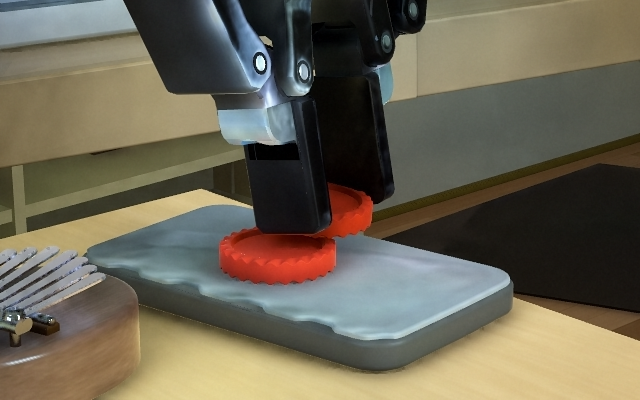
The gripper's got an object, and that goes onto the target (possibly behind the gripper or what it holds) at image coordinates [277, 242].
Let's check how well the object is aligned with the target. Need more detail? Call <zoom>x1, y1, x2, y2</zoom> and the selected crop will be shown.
<zoom>110, 0, 440, 330</zoom>
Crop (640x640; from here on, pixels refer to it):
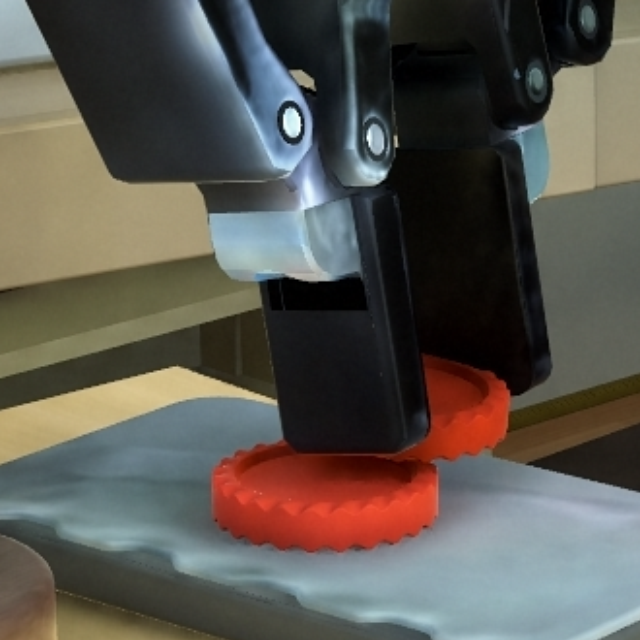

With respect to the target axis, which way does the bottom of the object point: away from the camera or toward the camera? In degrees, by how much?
away, 2°

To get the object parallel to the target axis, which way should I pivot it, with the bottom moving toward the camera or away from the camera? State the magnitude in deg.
toward, 2°

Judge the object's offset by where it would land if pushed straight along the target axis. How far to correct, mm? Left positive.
10.3 mm

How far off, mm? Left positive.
-10.3 mm

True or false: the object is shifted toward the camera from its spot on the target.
False

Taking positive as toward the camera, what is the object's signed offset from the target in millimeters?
-13.4 mm

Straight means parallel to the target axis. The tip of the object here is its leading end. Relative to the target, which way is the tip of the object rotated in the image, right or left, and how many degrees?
Left, 4 degrees

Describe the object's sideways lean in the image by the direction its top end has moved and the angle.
Right, 4°
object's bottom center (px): (396, 424)
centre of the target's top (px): (325, 470)
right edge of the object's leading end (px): (506, 430)
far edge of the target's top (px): (326, 434)
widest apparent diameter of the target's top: 225 px
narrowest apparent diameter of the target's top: 73 px
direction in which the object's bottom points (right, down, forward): [-0.07, 0.94, 0.33]
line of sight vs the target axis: 71°
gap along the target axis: 2.3 mm
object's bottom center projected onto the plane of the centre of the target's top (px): (396, 439)
